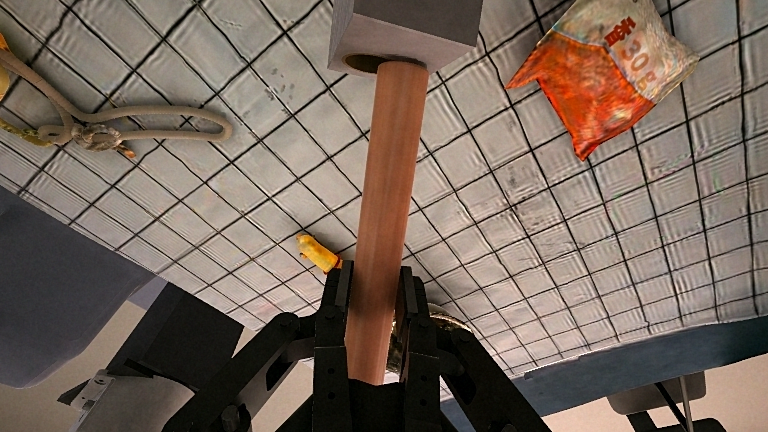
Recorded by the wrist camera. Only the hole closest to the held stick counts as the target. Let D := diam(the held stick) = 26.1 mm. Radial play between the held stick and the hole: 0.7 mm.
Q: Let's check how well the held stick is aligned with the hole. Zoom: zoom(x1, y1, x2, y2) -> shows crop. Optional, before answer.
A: zoom(280, 10, 530, 260)
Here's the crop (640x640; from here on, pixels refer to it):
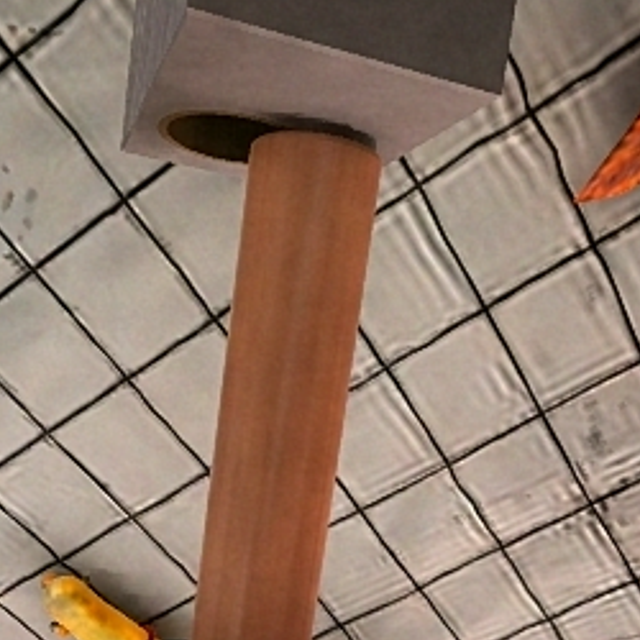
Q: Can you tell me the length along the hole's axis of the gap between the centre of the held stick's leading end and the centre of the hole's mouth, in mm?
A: 2
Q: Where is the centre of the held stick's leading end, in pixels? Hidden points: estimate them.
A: (317, 150)
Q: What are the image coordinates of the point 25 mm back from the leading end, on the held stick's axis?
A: (299, 280)
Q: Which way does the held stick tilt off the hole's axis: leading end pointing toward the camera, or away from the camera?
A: Toward
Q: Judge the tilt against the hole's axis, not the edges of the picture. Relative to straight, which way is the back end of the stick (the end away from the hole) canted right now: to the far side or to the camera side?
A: Far side
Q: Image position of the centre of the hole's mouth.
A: (234, 140)
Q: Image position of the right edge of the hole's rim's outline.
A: (301, 150)
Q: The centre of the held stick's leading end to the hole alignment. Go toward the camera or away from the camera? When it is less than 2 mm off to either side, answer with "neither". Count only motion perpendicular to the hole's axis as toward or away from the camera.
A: Away
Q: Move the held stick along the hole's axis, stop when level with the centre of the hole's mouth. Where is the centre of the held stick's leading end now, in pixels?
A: (318, 142)
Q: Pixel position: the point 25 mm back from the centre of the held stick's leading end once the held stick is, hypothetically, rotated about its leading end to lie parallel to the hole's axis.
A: (300, 280)
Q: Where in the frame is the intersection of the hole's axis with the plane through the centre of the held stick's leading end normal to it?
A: (233, 148)
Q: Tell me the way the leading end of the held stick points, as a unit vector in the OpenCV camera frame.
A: [0.13, -0.98, -0.17]
